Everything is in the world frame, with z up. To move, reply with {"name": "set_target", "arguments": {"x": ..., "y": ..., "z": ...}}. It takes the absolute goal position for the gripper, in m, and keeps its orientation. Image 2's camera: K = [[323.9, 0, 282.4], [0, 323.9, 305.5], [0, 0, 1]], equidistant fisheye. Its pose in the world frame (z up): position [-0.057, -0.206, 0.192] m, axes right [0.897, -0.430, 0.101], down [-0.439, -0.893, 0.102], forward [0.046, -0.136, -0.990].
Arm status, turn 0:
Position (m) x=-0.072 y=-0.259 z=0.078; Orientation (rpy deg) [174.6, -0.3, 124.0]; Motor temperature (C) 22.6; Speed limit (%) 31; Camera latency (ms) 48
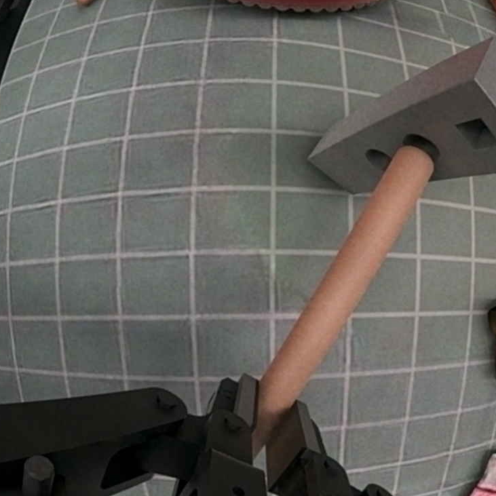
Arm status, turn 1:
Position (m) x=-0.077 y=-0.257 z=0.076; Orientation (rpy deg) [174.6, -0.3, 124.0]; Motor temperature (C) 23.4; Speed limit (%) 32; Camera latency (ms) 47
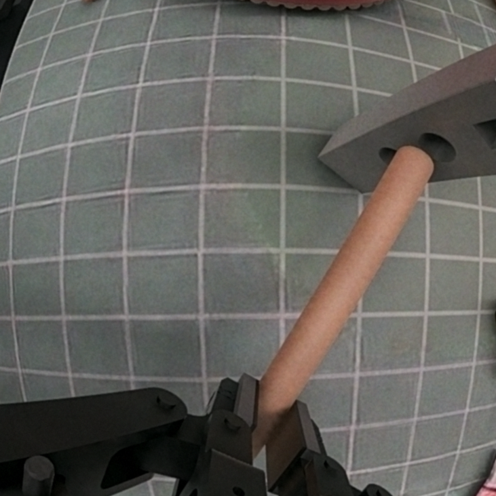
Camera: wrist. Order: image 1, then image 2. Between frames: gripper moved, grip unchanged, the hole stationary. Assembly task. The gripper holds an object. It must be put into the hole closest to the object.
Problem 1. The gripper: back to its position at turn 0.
{"name": "set_target", "arguments": {"x": -0.072, "y": -0.259, "z": 0.078}}
